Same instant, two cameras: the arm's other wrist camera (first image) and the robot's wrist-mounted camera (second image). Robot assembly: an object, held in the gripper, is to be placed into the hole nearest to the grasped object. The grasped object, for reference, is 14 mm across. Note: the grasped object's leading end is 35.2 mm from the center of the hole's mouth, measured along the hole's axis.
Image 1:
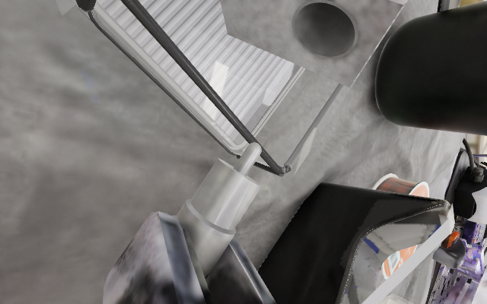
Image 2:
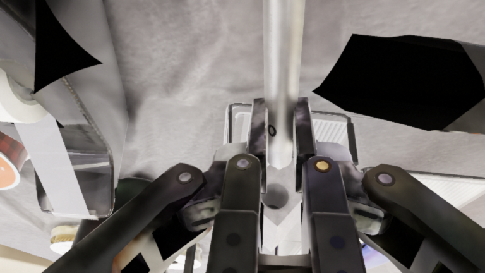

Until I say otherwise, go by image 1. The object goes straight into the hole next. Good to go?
Not yet. Tilt the object's tail end 8° toward the camera, pivoting on its leading end. Then guide it straight in.
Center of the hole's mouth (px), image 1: [322, 32]
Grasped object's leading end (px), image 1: [258, 143]
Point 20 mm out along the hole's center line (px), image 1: [286, 91]
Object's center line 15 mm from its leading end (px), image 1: [224, 196]
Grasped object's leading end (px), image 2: [279, 168]
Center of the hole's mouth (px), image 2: [274, 196]
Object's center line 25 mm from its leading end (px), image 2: [280, 135]
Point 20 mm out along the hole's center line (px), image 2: [277, 180]
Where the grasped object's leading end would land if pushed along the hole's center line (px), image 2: [273, 196]
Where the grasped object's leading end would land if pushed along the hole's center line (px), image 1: [325, 34]
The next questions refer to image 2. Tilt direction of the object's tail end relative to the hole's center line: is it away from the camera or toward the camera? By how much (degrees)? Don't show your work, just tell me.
Away, 6°
